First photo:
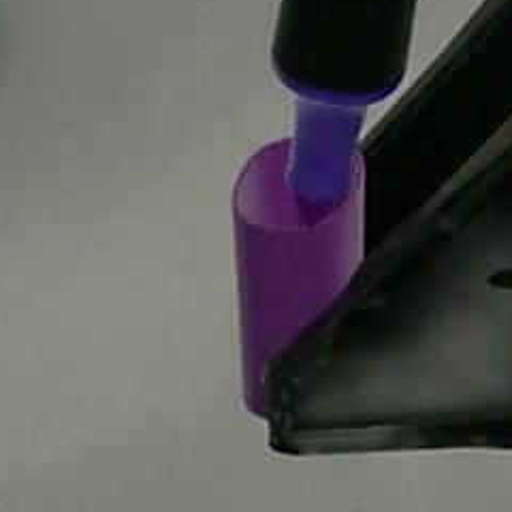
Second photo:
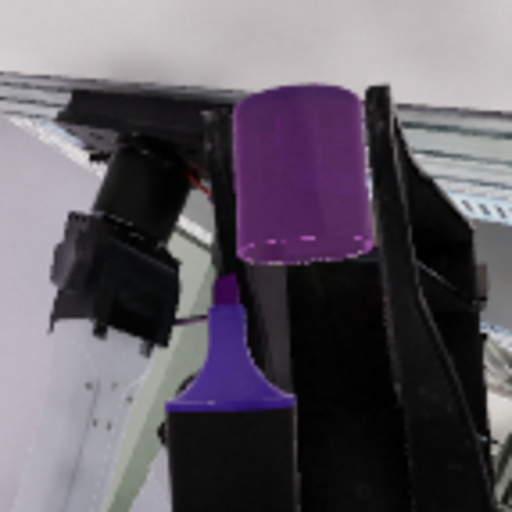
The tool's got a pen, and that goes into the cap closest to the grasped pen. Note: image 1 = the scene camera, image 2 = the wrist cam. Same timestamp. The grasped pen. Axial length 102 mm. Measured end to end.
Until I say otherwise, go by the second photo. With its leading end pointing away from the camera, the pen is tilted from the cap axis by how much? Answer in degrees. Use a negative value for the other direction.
-10
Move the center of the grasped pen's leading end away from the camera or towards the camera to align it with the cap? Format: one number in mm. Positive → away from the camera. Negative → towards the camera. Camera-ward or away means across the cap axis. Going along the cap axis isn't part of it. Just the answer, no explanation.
-5.3
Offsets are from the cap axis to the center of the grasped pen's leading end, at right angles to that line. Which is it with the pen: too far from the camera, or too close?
Too far from the camera, 5.3 mm.
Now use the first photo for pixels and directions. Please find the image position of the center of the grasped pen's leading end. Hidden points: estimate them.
(309, 228)
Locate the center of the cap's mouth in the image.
(298, 181)
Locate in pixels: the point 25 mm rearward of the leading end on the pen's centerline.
(339, 58)
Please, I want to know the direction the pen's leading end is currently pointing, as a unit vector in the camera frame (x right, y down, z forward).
[-0.18, 0.82, 0.55]
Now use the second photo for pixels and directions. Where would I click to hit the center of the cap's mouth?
(304, 250)
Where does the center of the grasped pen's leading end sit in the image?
(224, 274)
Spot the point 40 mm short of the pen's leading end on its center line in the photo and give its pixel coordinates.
(233, 464)
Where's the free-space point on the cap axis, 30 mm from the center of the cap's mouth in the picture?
(313, 400)
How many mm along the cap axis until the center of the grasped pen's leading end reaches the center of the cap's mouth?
2.3 mm
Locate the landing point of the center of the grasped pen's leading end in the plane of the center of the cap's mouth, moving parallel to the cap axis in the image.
(224, 263)
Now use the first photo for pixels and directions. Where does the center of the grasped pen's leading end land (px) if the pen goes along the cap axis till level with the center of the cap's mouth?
(310, 244)
